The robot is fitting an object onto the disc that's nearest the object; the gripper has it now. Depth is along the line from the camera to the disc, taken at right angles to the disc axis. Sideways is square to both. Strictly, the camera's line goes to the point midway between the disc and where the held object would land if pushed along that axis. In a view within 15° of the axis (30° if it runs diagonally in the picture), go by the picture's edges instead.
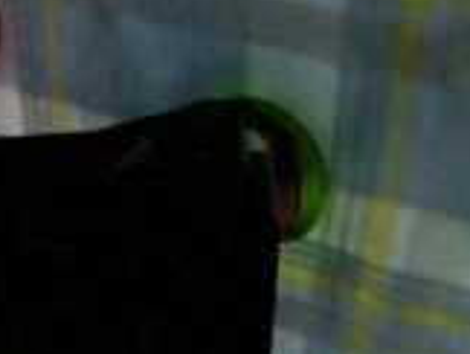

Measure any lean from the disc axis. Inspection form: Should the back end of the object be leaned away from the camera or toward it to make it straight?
The back end should be leaned 5° away from the camera.
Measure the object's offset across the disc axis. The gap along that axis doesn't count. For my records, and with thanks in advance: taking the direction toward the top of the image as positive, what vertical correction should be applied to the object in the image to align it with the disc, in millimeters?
-3.0 mm
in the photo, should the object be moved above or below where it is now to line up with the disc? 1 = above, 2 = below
2
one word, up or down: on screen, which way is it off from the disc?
up
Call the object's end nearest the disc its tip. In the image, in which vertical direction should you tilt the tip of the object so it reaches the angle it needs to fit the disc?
Down
